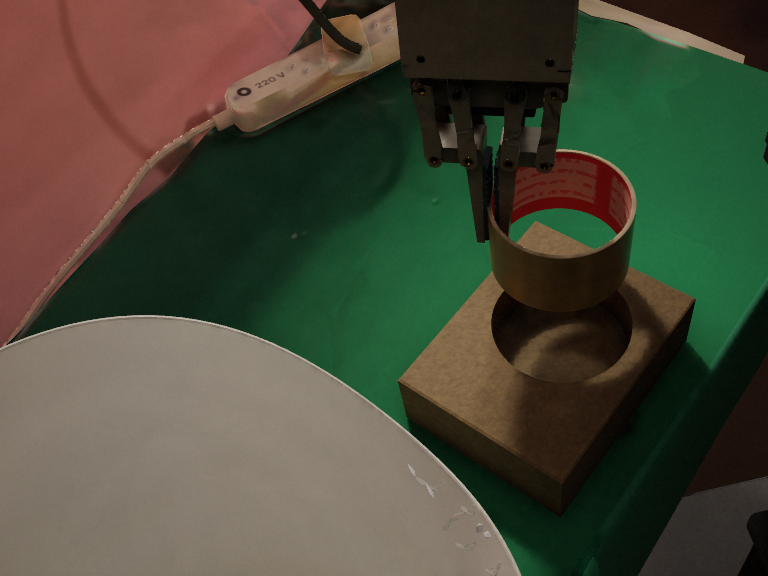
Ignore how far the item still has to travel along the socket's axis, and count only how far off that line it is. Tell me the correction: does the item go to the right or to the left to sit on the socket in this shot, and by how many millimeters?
To the right, 2.2 millimeters
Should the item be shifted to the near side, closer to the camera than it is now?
Yes
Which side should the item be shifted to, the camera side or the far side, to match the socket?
The camera side, 25.6 mm.
